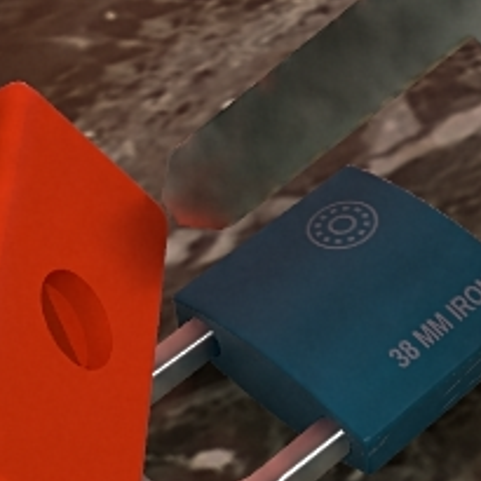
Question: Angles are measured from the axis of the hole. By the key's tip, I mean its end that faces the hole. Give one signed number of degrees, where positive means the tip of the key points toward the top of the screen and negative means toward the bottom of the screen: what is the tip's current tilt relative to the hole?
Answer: -11.2
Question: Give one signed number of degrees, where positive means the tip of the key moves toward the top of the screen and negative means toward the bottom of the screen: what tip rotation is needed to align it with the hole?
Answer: 11.2
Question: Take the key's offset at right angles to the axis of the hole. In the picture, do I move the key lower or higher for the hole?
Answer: Move it lower in the picture.
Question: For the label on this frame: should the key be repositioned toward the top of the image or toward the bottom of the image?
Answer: Bottom
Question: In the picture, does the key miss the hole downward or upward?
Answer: It misses upward in the picture.
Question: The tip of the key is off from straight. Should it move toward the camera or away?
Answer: toward
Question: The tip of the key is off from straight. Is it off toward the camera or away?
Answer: away
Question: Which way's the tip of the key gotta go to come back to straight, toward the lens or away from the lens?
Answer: Toward
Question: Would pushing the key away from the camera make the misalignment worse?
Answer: Yes
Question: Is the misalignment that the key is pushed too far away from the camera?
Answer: Yes
